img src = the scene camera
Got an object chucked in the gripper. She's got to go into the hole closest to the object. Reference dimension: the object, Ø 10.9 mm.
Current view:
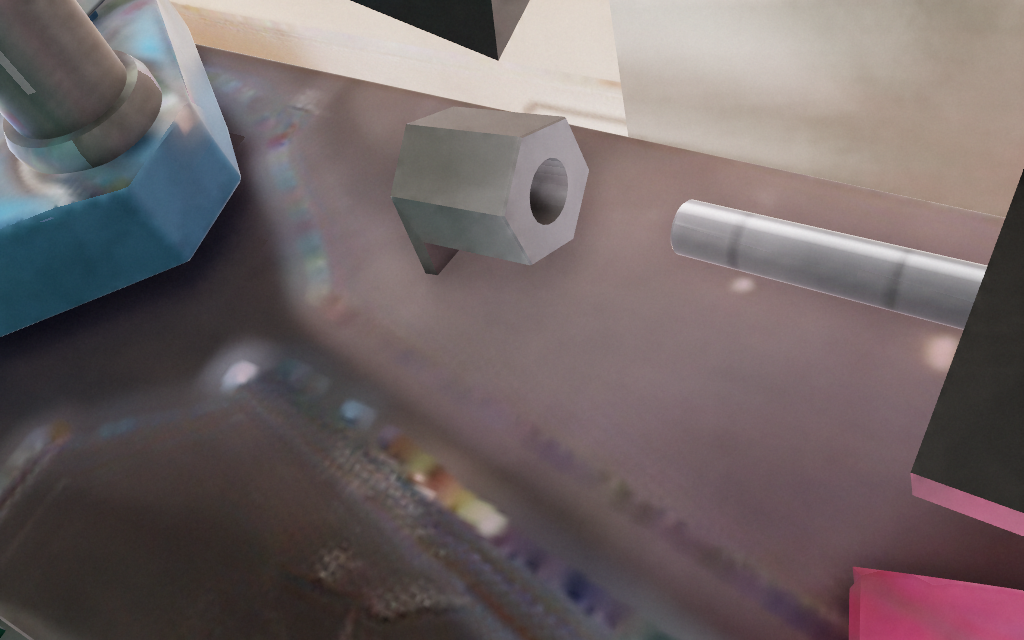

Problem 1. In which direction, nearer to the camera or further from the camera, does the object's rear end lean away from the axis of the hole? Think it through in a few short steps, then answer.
Leading end at [681, 226]
50 mm back along its center line: [957, 293]
If it were straight, that would be at [961, 272]
The difference has a component of 1.7 px further from the camera
At about 0.91 px/mm, that's 1.7 / 0.91 = 1.9 mm
Its rear end leans asin(1.9 / 50) = 2° that way, so its leading end points nearer to the camera
Answer: further
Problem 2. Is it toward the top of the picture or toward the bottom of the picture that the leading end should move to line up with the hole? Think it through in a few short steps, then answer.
Leading end at [681, 226], hole at [549, 191]
Gap along the axis ≈ 29.8 mm
Pushed straight in, it lands at [556, 205]
Its miss has a component of 12.6 px toward the bottom of the picture
Scale that way ≈ 4.71 px/mm
Offset = 12.6 / 4.71 = 2.7 mm
Answer: up
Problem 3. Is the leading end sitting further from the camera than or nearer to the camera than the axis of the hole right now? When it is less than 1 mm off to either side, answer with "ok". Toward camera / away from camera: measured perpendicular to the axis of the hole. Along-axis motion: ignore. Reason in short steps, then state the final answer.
Leading end at [681, 226], hole at [549, 191]
Gap along the axis ≈ 29.8 mm
Pushed straight in, it lands at [556, 205]
Its miss has a component of 8.9 px further from the camera
Scale that way ≈ 2.57 px/mm
Offset = 8.9 / 2.57 = 3.5 mm
Answer: further
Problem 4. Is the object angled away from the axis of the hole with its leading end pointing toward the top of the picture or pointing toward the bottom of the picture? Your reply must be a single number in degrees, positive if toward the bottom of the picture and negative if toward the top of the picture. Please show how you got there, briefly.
Leading end at [681, 226]
50 mm back along its center line: [957, 293]
If it were straight, that would be at [961, 272]
The difference has a component of 21.8 px toward the bottom of the picture
At about 6.17 px/mm, that's 21.8 / 6.17 = 3.5 mm
Its rear end leans asin(3.5 / 50) = 4° that way, so its leading end points toward the top of the picture
Answer: -4
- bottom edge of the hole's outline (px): [543, 225]
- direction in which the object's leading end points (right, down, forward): [-0.80, -0.28, 0.52]
